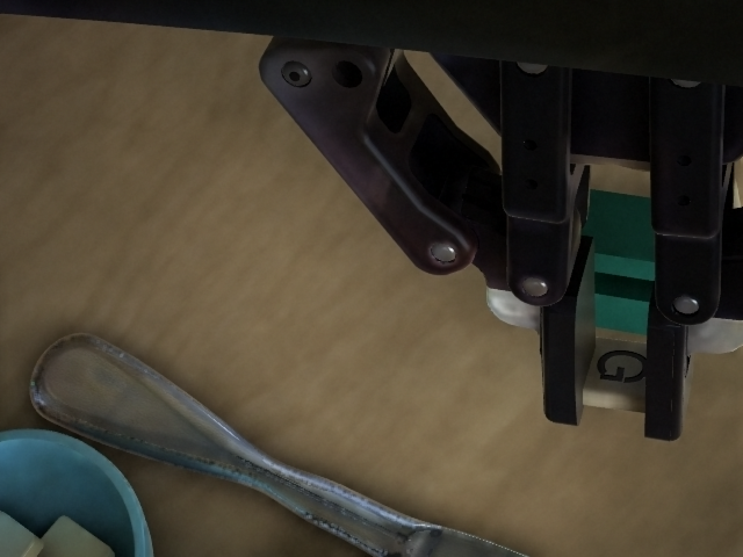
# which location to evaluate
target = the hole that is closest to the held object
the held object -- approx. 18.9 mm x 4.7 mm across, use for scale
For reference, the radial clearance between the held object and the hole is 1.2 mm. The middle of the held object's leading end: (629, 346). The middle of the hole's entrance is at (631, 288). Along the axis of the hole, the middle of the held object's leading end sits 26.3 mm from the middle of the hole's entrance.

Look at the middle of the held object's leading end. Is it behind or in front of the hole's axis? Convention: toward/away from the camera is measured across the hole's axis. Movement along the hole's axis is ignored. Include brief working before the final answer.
Leading end at (629, 346), hole at (631, 288)
Gap along the axis ≈ 26.3 mm
Pushed straight in, it lands at (645, 270)
Its miss has a component of 20.7 px toward the viewer
Scale that way ≈ 3.08 px/mm
Offset = 20.7 / 3.08 = 6.7 mm
Answer: In front

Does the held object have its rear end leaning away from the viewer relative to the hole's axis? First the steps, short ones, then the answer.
Leading end at (629, 346)
10 mm back along its center line: (622, 375)
If it were straight, that would be at (622, 378)
The difference has a component of 2.0 px toward the viewer
At about 3.14 px/mm, that's 2.0 / 3.14 = 0.6 mm
Its rear end leans asin(0.6 / 10) = 3° that way, so its leading end points away from the viewer
Answer: No

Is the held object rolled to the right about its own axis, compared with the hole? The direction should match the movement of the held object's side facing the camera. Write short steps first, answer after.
Across its leading end, its midline runs from (587, 341) to (671, 351)
Matched to the hole, that would run from (587, 339) to (671, 353)
So it's rolled about 4° to the left
Answer: No
